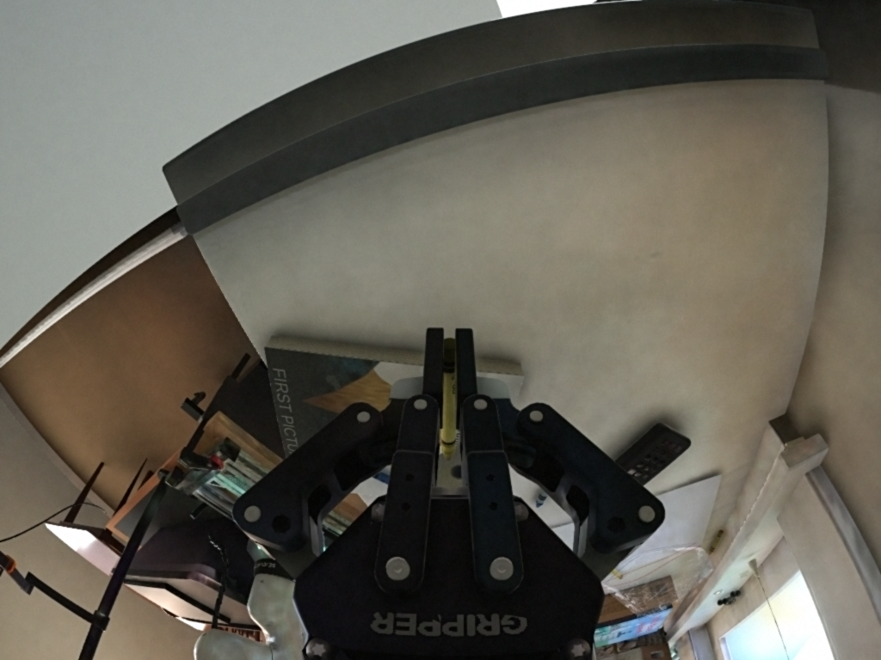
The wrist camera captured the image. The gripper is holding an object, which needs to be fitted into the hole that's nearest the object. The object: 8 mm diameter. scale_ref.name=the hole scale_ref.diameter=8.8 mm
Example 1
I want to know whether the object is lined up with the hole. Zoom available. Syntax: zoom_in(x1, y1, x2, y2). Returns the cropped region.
zoom_in(400, 400, 500, 500)
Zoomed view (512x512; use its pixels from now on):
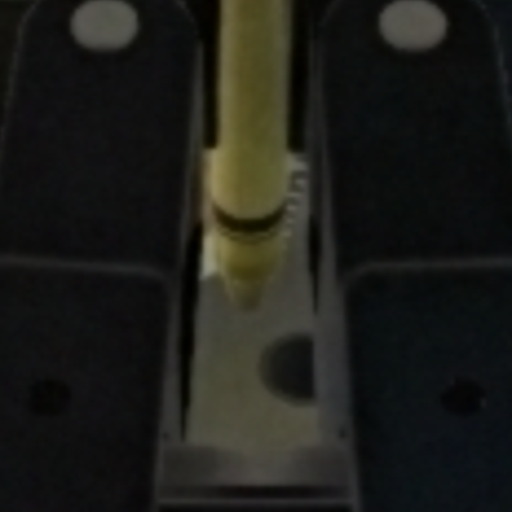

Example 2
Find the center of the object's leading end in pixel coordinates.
(247, 304)

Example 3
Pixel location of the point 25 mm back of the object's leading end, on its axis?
(249, 180)

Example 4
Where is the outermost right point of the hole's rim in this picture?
(345, 369)

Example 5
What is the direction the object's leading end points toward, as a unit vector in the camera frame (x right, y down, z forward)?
[0.01, 0.77, 0.63]

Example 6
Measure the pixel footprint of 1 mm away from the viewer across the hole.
6.9

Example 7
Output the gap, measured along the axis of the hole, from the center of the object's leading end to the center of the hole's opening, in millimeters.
3.0 mm

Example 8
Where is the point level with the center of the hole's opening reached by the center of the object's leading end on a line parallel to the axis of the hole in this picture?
(246, 320)

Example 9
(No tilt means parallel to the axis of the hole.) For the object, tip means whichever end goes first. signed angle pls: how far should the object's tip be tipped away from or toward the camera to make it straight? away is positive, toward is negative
-7°

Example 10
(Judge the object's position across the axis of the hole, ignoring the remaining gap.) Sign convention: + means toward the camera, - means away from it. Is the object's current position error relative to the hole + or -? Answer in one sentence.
The error is -.

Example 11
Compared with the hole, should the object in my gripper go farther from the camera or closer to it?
It should go closer to the camera.
